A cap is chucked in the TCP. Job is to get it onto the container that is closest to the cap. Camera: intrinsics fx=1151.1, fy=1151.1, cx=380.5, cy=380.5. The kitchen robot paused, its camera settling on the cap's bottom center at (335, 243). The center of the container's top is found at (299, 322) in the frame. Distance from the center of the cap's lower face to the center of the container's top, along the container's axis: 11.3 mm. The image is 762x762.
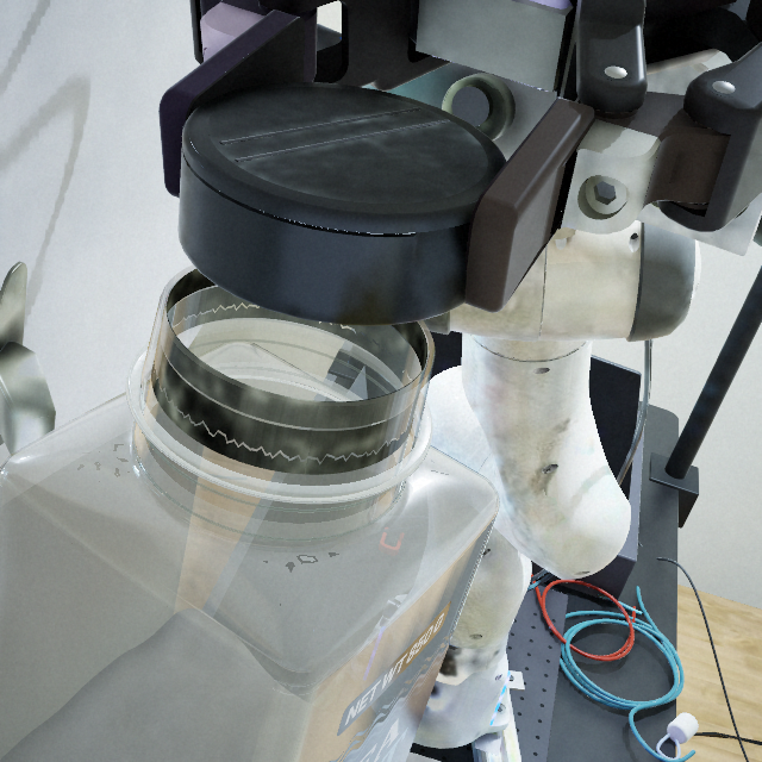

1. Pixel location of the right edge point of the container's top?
(436, 354)
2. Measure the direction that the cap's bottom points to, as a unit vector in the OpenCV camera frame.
[-0.14, 0.82, 0.56]
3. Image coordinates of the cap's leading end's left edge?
(181, 219)
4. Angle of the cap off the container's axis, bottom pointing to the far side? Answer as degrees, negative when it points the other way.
1.0
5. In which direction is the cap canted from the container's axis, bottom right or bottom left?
Right
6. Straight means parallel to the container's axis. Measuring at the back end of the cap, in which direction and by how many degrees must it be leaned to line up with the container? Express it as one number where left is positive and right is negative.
-4.9°
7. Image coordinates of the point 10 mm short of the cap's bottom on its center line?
(342, 192)
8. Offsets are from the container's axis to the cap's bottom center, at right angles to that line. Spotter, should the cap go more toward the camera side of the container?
Yes
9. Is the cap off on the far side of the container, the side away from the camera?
Yes
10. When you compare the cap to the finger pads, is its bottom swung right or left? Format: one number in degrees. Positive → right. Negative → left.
0.3
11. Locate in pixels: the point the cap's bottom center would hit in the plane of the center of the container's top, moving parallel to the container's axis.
(322, 298)
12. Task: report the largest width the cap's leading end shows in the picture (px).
312
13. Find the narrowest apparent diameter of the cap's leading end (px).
146
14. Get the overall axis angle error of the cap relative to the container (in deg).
5.0
